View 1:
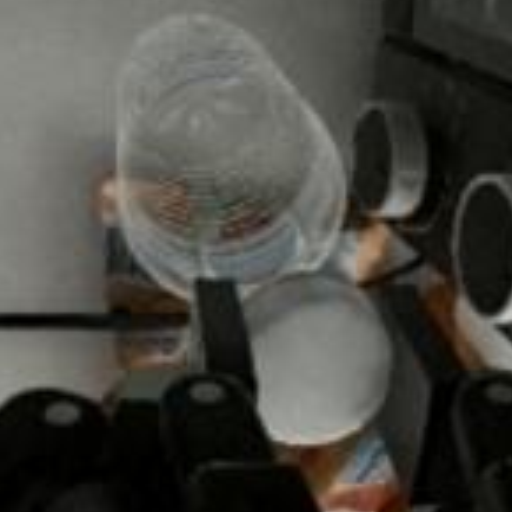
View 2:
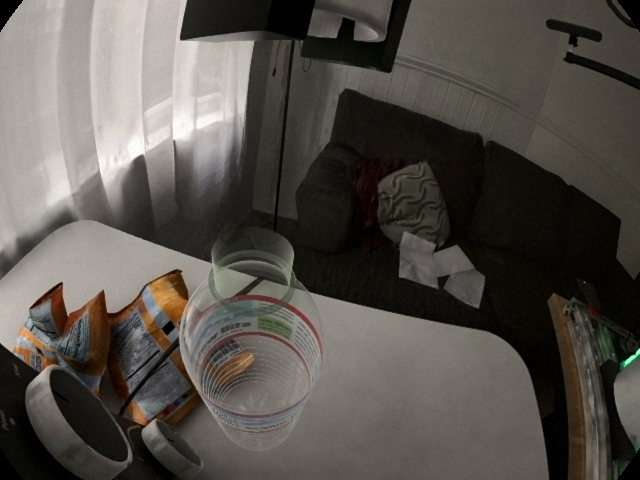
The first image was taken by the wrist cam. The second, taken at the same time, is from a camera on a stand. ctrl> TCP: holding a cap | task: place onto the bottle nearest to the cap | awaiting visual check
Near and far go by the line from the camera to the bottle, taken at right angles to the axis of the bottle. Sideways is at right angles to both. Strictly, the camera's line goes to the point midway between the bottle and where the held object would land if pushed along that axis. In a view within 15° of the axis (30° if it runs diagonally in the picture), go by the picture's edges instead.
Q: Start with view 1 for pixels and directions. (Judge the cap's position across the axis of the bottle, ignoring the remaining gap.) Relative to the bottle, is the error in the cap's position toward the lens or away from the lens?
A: Toward the lens
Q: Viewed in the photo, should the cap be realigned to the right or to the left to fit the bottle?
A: Left
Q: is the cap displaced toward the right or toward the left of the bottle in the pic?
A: toward the right
